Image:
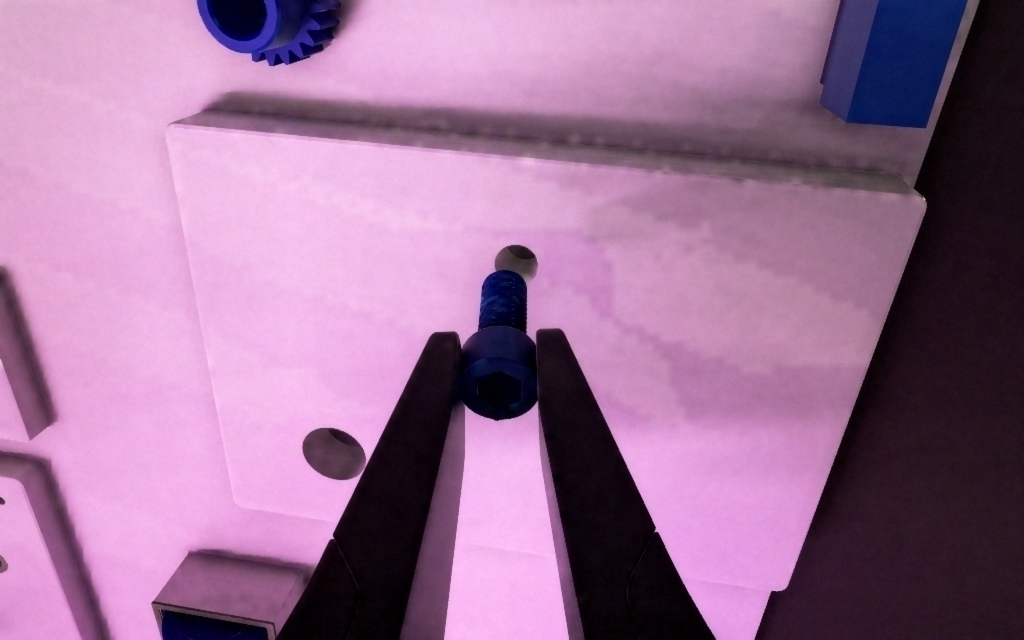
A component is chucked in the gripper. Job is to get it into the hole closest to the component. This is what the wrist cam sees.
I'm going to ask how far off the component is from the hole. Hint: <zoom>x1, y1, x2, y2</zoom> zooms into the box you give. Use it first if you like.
<zoom>390, 160, 640, 410</zoom>
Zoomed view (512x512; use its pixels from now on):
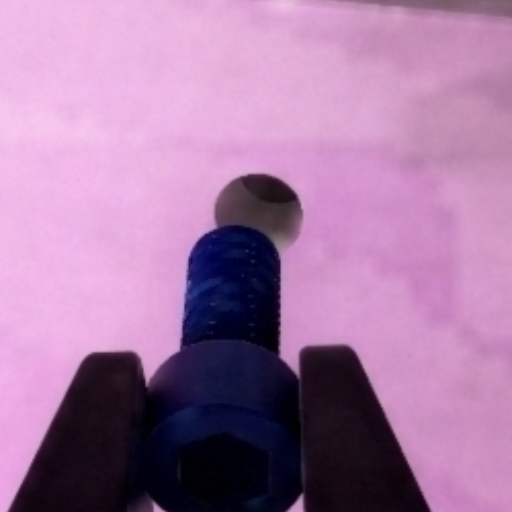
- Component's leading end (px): (234, 260)
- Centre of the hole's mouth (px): (259, 216)
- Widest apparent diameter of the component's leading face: 92 px
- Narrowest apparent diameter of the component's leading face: 77 px
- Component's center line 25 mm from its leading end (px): (221, 440)
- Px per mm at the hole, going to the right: 9.8
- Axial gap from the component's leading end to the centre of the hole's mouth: 16.9 mm
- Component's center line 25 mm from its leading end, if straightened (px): (181, 403)
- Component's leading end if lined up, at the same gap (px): (232, 289)
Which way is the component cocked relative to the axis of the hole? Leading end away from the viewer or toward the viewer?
Toward
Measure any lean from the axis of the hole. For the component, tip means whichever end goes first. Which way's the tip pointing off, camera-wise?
Toward the camera.
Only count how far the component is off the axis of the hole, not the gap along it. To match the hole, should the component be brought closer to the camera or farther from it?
Farther
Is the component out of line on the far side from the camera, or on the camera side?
On the camera side, 2.8 mm.
